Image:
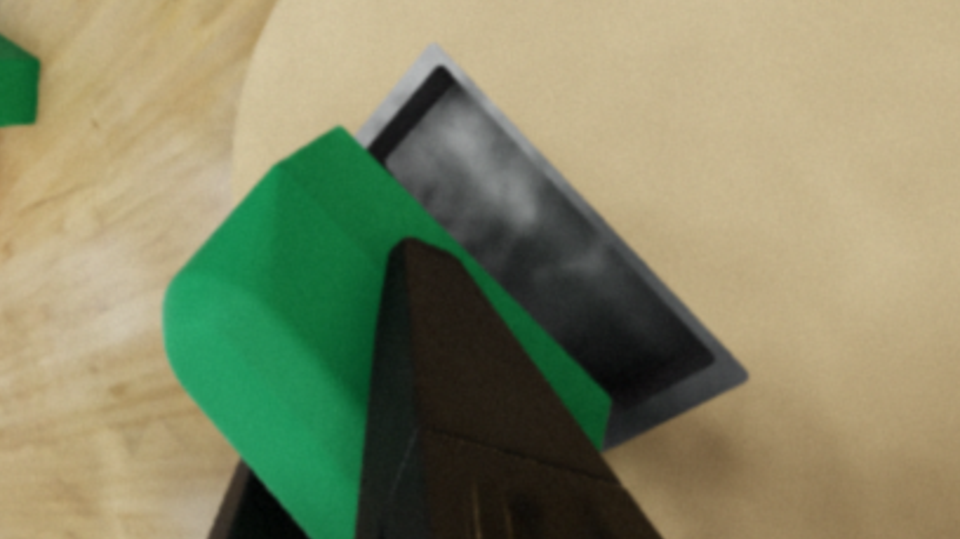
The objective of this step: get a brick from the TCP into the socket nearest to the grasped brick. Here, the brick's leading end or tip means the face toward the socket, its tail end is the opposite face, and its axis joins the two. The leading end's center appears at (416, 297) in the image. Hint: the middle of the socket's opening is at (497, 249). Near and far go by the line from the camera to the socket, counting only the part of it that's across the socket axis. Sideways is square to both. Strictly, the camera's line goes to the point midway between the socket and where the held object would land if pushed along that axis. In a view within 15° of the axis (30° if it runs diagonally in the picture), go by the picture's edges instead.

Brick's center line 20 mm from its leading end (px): (363, 367)
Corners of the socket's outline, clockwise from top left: (440, 61), (719, 360), (558, 446), (345, 173)
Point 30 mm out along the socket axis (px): (416, 304)
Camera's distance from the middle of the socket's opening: 11.3 cm
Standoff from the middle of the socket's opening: 10.6 mm

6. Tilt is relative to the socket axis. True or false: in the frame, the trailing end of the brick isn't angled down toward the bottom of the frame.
False

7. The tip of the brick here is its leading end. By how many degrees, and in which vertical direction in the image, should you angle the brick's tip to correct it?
13° down

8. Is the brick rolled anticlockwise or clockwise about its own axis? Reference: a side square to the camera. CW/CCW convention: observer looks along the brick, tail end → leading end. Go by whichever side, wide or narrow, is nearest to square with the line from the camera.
Clockwise

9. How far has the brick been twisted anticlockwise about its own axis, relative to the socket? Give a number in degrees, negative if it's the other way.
-2

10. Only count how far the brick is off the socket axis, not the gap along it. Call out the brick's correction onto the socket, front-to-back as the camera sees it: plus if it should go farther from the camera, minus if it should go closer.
-14.1 mm

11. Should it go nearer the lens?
Yes
